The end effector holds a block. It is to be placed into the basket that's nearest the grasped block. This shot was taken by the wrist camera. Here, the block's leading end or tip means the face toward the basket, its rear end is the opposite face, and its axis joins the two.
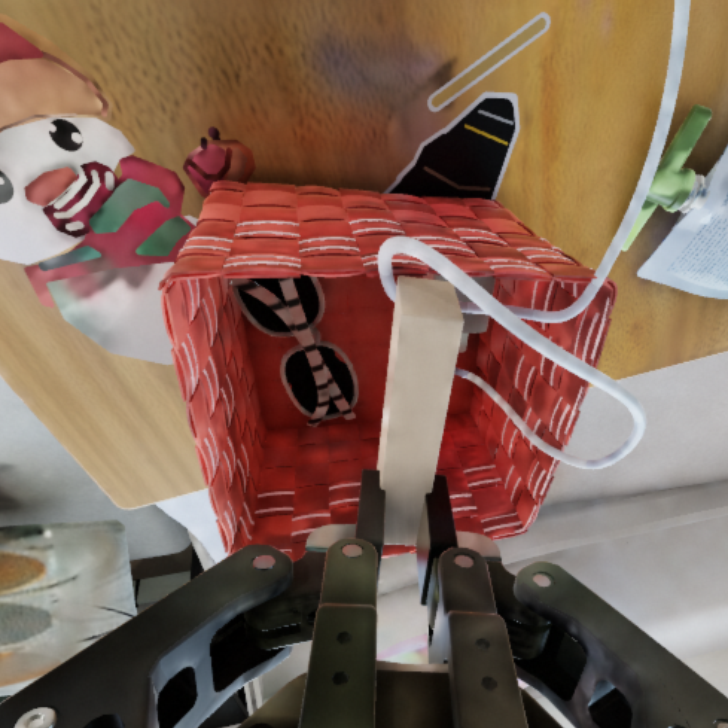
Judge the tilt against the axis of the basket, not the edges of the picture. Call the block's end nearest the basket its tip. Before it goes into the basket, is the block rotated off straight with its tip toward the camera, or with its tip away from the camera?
It's rotated with its tip away from the camera.
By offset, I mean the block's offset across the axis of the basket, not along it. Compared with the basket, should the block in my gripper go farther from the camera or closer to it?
It should go farther from the camera.
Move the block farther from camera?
Yes
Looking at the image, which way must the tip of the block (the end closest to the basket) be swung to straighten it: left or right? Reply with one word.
left
